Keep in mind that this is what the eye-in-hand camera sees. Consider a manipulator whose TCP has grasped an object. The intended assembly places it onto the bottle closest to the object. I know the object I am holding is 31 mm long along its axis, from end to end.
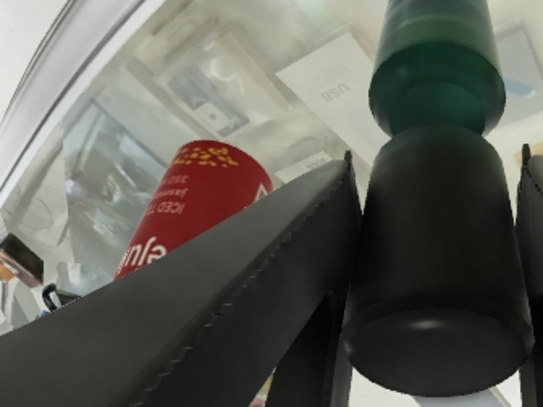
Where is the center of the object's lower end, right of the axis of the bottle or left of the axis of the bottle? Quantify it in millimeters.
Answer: Right, 0.2 mm
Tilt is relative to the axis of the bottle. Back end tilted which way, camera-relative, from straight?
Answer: Toward the camera.
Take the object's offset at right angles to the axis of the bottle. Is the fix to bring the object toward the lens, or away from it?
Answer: Away from the lens, 4.9 mm.
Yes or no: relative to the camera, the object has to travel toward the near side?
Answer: No
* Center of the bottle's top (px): [437, 122]
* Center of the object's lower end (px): [437, 181]
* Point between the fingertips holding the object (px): [436, 194]
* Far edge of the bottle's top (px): [437, 160]
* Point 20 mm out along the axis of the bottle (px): [436, 200]
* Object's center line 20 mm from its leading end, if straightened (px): [436, 294]
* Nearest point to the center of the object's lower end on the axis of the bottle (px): [436, 202]
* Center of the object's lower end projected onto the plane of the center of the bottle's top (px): [438, 102]
